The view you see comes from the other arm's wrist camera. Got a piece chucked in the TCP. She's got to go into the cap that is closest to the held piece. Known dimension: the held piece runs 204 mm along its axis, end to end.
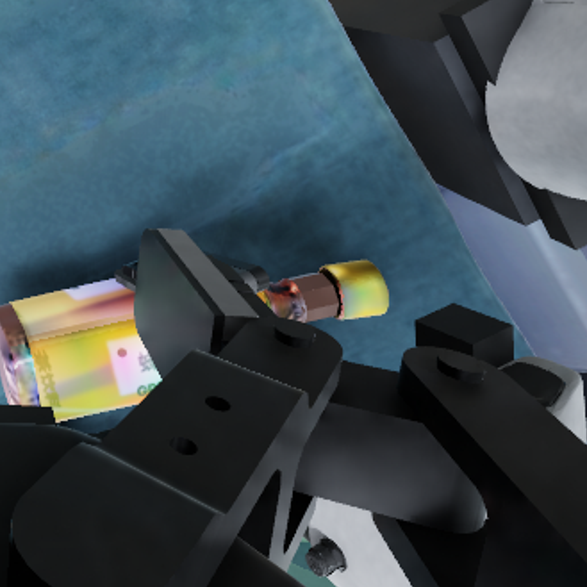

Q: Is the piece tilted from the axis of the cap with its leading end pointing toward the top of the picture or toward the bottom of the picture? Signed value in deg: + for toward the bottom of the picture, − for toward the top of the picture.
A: -4

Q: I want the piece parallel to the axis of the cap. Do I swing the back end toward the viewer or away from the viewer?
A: Away

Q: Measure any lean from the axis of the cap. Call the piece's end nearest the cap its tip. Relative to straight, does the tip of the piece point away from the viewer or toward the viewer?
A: away

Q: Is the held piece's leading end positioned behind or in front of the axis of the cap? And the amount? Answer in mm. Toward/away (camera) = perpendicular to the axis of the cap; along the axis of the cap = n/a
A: Can't tell exactly from this view: probably between 6.0 mm in front and 6.0 mm behind. A closer look or another angle would help.

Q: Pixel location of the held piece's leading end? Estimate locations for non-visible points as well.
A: (324, 293)

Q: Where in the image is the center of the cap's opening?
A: (329, 292)

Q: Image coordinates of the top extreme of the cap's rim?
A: (322, 269)

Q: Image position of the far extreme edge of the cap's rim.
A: (320, 294)

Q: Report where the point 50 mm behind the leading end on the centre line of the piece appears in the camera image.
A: (246, 311)

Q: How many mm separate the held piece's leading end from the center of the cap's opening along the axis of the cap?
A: 4.0 mm

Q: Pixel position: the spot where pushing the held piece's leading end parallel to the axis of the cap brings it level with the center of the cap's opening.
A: (330, 292)

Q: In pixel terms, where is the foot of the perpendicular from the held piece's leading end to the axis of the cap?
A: (322, 293)

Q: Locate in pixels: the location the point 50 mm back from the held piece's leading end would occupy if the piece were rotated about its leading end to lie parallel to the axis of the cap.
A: (241, 305)
